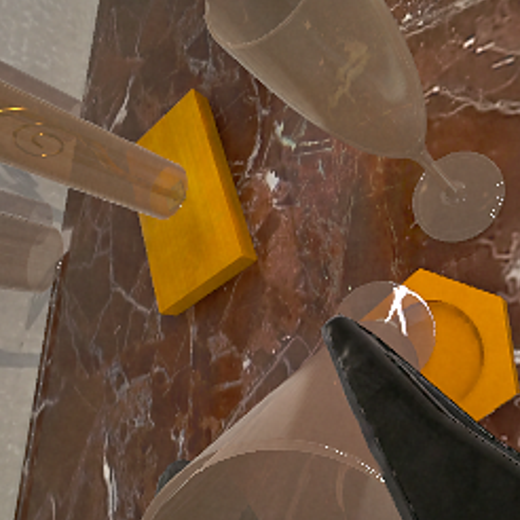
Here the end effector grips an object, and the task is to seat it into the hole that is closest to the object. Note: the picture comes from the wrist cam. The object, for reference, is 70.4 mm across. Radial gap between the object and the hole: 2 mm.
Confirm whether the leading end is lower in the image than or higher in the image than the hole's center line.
higher
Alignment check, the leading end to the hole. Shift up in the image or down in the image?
down
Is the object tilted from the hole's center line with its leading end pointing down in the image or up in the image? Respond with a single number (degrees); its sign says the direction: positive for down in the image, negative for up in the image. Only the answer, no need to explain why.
-9
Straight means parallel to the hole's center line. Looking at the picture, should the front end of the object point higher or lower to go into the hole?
lower
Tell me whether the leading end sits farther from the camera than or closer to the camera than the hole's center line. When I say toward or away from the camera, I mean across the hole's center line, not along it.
farther
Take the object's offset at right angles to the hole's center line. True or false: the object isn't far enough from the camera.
False
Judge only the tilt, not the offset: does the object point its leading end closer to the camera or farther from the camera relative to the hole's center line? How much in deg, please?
25° farther
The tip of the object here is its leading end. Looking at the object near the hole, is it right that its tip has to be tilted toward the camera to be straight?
Yes
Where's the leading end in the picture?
[383, 333]
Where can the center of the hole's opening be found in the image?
[429, 353]
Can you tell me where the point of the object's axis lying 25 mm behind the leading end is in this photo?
[381, 338]
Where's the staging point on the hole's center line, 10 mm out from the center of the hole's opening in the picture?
[423, 353]
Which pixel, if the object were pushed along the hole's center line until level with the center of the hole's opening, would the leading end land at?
[395, 335]
